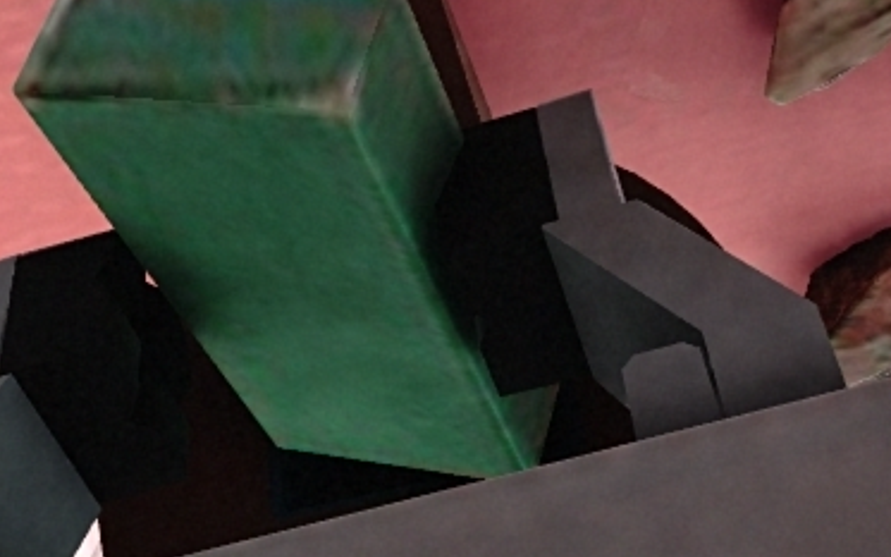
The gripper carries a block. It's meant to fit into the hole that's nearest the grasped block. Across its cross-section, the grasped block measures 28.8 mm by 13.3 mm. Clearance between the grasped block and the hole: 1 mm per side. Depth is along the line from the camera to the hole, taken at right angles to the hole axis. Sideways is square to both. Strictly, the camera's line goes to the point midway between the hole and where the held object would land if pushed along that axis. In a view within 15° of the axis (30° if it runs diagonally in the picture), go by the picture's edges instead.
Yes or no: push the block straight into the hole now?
No. Turn the block 22 degrees anticlockwise, as seen from its rear end. Then guide it straight in.
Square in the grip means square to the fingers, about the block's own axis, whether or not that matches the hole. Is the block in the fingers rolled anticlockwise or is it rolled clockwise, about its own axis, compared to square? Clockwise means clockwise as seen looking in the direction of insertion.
clockwise
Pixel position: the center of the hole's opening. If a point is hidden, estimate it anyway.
[417, 416]
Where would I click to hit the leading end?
[417, 411]
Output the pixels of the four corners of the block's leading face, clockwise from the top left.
[312, 340], [565, 372], [534, 489], [274, 449]
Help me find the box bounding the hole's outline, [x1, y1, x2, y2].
[275, 322, 572, 512]
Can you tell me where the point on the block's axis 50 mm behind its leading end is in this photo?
[253, 125]
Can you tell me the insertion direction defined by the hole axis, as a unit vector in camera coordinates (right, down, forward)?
[0.29, 0.55, 0.79]
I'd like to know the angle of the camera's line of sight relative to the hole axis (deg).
32 degrees
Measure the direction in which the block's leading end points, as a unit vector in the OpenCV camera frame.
[0.29, 0.55, 0.79]
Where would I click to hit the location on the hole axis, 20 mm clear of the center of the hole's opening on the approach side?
[362, 320]
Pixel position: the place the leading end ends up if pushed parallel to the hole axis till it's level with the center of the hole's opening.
[420, 416]
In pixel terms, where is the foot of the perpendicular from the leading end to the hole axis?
[415, 411]
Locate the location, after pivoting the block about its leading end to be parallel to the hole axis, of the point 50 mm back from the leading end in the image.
[254, 126]
